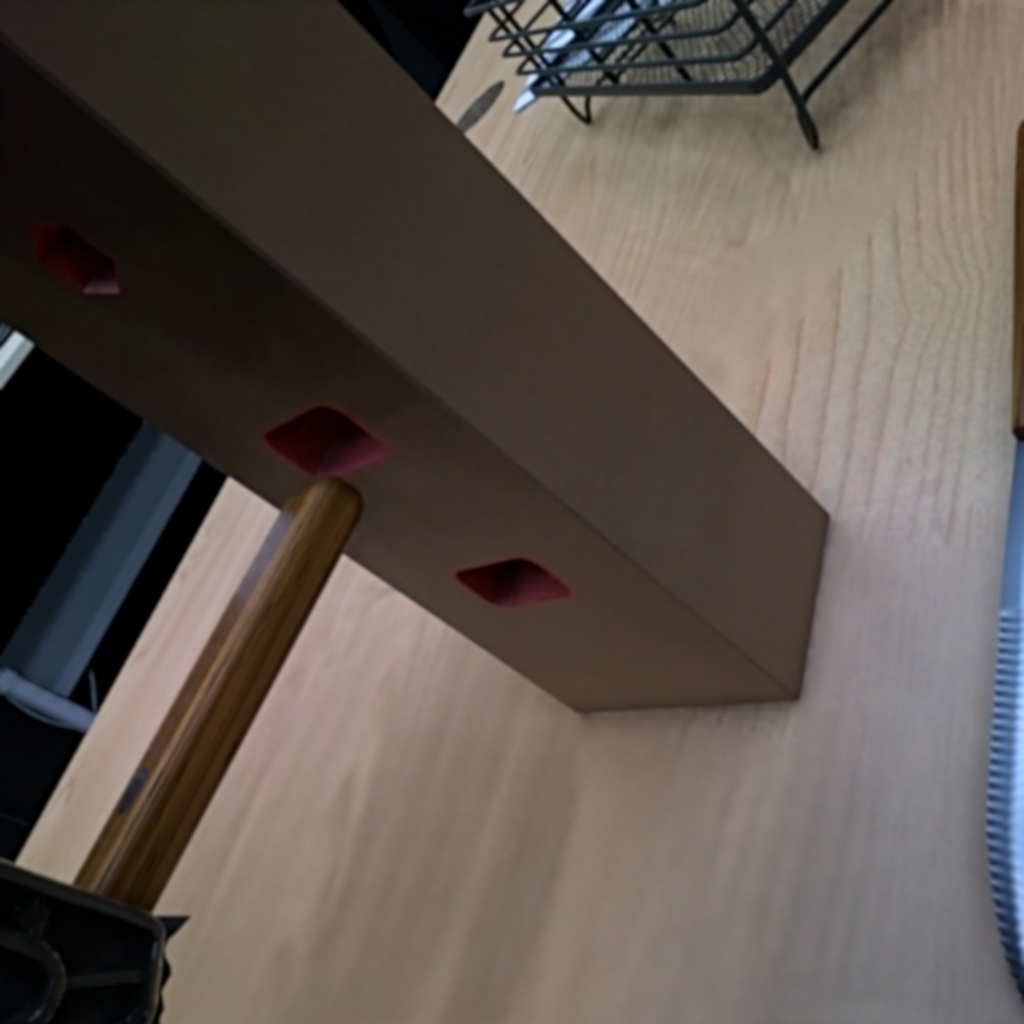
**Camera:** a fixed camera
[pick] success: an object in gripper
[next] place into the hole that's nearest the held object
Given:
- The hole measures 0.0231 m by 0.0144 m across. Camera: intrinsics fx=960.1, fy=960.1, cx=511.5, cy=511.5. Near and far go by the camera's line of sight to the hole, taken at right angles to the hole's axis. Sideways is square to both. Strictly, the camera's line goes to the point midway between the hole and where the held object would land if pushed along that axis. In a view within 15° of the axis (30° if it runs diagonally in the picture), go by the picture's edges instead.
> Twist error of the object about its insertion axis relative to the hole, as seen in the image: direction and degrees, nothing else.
counterclockwise 7°

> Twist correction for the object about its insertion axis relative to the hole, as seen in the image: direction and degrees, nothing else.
clockwise 7°

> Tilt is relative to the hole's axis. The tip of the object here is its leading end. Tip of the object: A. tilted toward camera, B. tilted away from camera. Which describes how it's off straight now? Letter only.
A

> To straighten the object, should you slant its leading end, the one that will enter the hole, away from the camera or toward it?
away

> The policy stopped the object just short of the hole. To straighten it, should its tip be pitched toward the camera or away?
Its tip should be pitched away from the camera.

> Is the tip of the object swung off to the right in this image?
Yes.

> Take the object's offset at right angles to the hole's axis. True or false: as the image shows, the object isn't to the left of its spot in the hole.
True

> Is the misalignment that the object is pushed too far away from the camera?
Yes

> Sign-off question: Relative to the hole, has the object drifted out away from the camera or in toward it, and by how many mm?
Out away from the camera, 1.1 mm

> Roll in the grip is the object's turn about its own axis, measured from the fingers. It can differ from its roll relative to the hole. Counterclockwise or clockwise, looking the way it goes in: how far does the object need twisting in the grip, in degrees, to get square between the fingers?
clockwise, 2 degrees

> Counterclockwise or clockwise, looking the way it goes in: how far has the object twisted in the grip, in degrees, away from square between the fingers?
counterclockwise, 2 degrees
